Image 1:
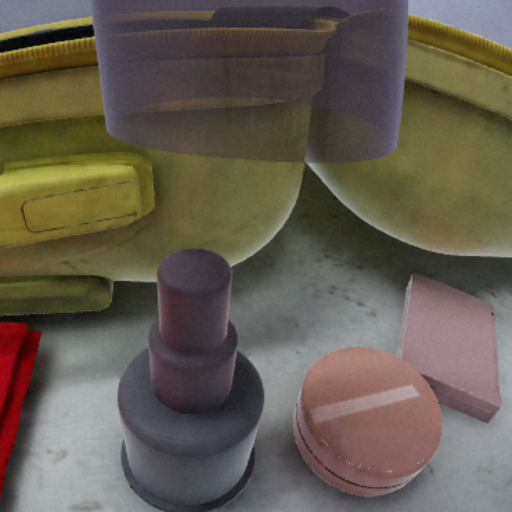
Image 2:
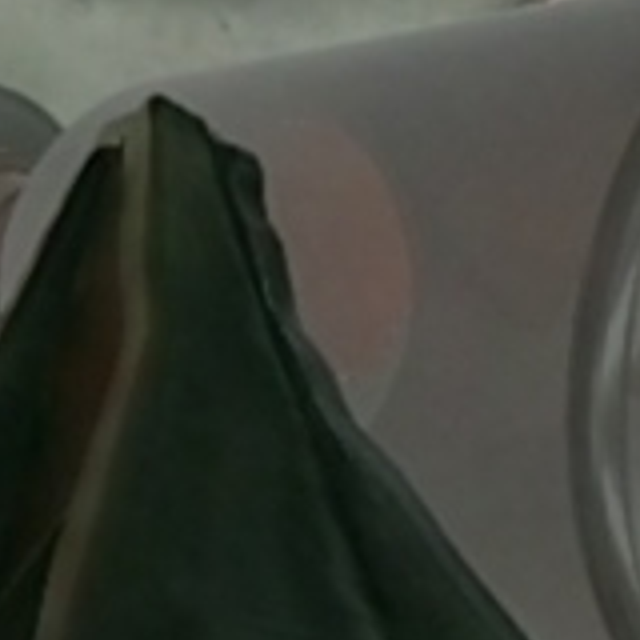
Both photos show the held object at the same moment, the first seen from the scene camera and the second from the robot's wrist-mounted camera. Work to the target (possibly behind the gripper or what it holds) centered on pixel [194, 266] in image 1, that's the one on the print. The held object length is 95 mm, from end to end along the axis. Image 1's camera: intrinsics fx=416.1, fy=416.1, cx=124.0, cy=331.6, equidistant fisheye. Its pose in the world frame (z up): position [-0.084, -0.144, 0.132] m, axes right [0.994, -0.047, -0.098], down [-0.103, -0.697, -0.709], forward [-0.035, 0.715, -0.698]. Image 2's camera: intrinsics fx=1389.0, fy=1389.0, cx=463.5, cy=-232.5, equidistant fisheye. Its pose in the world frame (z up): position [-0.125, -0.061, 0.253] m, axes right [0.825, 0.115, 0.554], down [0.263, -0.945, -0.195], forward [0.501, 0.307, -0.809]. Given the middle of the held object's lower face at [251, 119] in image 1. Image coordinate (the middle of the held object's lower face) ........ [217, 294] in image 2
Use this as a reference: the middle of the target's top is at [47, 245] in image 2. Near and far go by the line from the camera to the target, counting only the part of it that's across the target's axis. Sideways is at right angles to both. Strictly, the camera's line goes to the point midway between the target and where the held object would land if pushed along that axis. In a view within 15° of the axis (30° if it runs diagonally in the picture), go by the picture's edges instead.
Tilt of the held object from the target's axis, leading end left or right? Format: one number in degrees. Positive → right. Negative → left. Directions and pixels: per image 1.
+1

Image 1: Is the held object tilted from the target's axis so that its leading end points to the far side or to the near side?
near side

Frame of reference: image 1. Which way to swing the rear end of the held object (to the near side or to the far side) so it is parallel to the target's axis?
near side
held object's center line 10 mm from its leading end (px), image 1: [251, 63]
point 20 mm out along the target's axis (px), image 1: [194, 178]
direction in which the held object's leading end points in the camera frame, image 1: [0.10, 0.76, 0.65]
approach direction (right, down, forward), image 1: [0.10, 0.71, 0.70]
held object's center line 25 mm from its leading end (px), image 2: [326, 311]
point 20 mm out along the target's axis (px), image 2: [98, 265]
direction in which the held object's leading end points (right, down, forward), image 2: [-0.56, 0.26, 0.79]
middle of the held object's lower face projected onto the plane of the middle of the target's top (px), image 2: [121, 260]
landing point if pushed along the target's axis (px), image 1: [242, 264]
